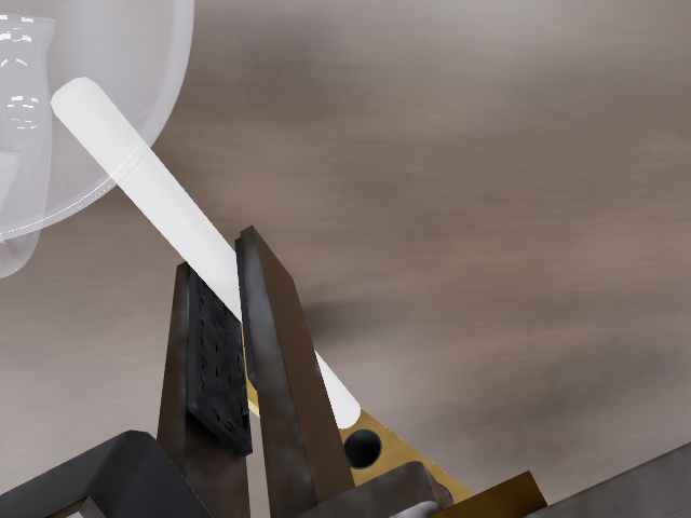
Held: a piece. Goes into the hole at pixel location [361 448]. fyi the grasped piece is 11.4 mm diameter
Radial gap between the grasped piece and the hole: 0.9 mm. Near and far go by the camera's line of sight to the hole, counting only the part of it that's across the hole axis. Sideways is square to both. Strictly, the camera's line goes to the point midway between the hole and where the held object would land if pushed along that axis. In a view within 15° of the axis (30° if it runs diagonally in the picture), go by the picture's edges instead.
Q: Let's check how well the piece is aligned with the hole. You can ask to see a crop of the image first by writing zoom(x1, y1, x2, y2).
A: zoom(260, 350, 420, 510)
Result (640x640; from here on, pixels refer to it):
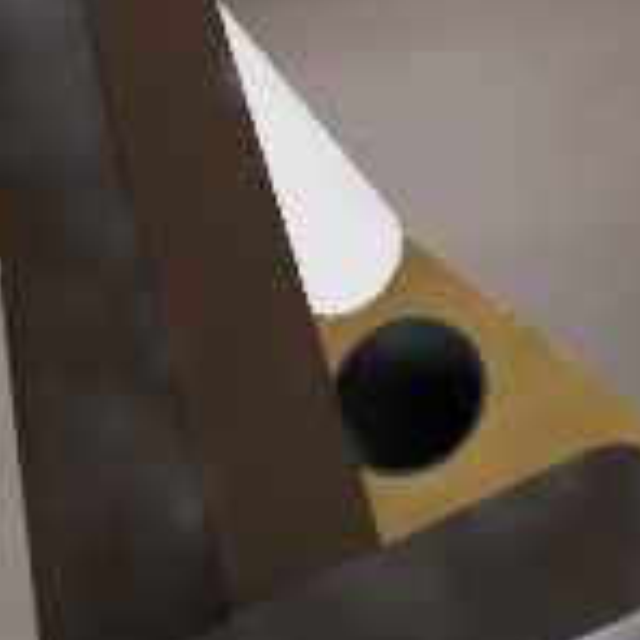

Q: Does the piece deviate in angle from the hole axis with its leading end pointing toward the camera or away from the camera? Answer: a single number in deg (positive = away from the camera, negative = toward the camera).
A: -7

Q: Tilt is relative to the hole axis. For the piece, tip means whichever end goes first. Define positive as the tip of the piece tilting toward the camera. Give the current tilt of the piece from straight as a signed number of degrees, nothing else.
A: 7

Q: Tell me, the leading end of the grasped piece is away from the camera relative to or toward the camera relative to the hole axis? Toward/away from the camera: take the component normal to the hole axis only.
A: Away

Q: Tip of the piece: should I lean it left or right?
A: Left.

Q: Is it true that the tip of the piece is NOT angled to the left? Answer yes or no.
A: yes
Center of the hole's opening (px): (406, 395)
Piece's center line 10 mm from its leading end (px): (295, 200)
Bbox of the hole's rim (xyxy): [333, 323, 480, 470]
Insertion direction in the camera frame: [0.32, 0.66, 0.68]
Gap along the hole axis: 0.59 cm
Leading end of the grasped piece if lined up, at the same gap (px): (385, 365)
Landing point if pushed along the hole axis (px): (367, 290)
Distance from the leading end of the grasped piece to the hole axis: 1.10 cm
